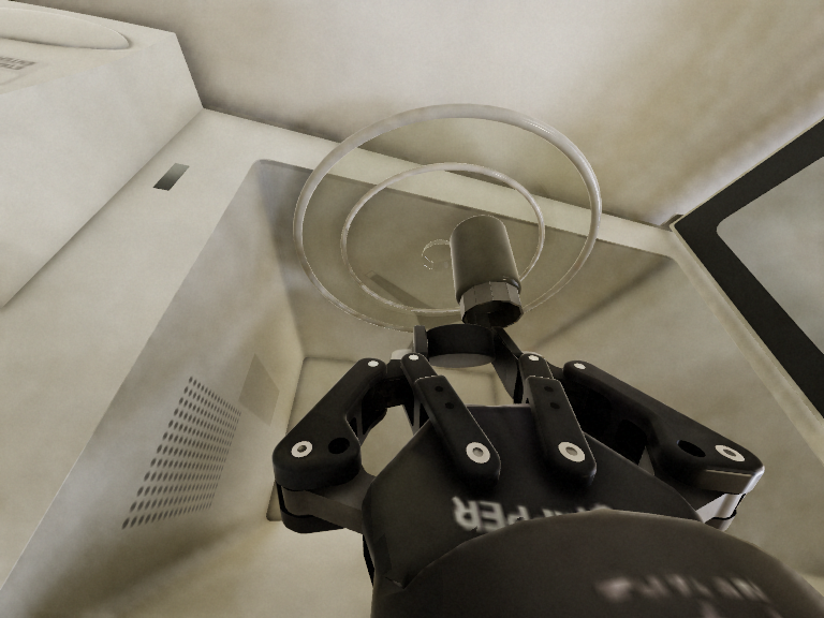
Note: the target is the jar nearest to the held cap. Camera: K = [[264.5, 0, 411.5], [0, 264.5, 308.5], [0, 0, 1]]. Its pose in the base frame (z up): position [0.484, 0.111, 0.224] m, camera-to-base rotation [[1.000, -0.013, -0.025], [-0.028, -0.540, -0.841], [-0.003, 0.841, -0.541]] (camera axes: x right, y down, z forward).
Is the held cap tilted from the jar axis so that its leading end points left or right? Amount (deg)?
Right, 3 deg
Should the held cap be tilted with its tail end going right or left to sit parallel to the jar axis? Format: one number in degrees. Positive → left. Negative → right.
-3
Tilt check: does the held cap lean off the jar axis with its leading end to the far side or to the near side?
Near side
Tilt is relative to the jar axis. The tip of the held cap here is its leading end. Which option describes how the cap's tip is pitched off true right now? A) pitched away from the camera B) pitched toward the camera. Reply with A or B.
B
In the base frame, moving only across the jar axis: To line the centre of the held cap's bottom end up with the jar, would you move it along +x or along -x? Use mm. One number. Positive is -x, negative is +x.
-21.5
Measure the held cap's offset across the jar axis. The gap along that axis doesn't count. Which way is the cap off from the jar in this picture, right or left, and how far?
Left, 22.6 mm
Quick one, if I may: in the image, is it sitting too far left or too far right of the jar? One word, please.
left
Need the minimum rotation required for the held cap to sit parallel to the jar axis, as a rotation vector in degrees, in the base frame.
[-9, 1, 0]
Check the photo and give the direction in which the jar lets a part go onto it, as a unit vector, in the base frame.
[0.00, 0.00, -1.00]
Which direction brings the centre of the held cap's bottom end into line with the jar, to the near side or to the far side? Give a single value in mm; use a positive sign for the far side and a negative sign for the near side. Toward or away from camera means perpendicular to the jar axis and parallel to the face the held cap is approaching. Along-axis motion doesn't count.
-1.9
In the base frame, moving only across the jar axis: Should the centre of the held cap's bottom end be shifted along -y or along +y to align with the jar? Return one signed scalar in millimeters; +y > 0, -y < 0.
7.1
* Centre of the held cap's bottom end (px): (457, 334)
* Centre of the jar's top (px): (492, 317)
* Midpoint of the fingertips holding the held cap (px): (455, 341)
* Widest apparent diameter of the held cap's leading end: 69 px
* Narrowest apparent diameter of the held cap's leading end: 21 px
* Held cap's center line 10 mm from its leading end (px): (458, 350)
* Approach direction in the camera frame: [0.00, -0.84, 0.54]
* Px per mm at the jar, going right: 1.7
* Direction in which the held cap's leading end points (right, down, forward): [0.01, -0.92, 0.40]
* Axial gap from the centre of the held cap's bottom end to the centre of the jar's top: 8.2 mm
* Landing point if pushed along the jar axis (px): (456, 323)
